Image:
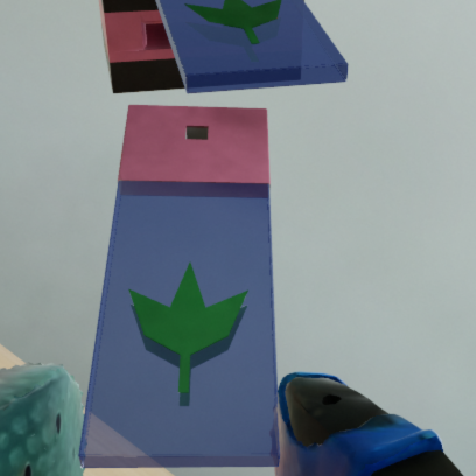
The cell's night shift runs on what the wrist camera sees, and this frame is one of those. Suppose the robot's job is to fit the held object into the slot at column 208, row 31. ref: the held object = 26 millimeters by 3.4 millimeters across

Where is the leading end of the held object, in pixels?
(198, 113)
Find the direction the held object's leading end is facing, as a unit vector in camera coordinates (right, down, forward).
[-0.05, -0.75, 0.66]
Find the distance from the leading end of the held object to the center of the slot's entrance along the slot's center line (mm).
35.1 mm
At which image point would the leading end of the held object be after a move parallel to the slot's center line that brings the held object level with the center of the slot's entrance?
(175, 39)
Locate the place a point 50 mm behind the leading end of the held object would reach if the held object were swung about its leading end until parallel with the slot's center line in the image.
(249, 271)
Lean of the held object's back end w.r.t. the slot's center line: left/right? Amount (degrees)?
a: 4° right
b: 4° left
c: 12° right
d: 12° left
d
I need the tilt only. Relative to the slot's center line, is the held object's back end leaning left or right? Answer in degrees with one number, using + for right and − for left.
-12
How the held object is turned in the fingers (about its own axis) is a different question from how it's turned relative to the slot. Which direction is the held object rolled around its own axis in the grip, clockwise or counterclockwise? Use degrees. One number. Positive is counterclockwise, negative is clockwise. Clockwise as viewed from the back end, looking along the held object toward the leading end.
-1
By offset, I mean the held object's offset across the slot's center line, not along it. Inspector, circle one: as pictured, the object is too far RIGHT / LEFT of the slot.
Left
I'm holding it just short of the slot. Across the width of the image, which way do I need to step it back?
To the right.
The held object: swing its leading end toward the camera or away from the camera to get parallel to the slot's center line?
Away
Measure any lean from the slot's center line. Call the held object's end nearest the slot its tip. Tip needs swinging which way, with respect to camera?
Away from the camera.
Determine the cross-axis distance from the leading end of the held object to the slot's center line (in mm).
7.6 mm
